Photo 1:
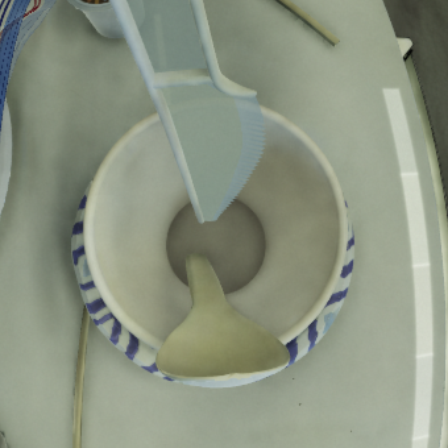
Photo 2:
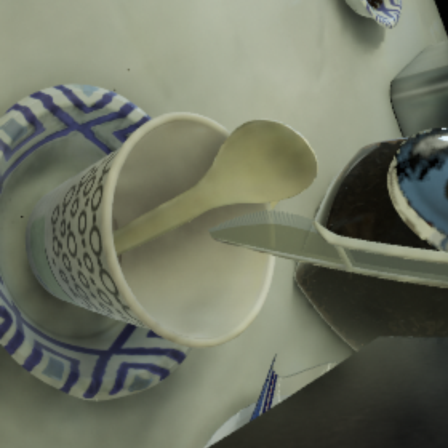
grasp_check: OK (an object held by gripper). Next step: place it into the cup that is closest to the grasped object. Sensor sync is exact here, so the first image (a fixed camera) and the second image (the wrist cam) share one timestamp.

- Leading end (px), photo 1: (209, 220)
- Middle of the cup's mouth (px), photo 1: (215, 224)
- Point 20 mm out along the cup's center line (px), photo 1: (215, 217)
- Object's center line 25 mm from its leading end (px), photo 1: (198, 187)
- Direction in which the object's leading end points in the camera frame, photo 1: [0.24, 0.23, 0.94]
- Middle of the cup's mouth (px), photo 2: (202, 229)
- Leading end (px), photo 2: (209, 233)
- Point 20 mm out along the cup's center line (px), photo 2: (238, 224)
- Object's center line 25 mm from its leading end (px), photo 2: (250, 243)
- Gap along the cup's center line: 3.2 mm
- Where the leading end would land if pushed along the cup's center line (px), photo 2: (204, 234)
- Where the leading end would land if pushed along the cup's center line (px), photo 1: (209, 222)
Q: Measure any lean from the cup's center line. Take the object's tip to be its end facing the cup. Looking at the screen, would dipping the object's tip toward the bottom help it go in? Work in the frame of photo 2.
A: Yes
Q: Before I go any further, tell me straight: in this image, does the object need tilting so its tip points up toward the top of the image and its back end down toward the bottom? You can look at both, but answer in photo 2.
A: No
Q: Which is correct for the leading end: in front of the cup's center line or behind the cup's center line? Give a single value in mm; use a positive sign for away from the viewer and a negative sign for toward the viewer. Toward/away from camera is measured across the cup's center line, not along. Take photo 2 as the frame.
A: 0.2
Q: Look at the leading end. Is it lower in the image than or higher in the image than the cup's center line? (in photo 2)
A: Lower
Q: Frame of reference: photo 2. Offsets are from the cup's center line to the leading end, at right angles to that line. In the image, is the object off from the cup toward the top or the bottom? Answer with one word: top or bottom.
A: bottom
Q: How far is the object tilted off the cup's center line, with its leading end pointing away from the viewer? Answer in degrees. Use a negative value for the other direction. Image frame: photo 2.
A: 8
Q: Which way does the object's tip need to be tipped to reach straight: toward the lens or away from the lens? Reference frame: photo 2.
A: Toward the lens, by 8°.
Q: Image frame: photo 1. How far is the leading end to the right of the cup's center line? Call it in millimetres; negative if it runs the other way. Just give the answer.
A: -1.7
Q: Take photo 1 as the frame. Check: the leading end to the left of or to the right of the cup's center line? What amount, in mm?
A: 1.7 mm left
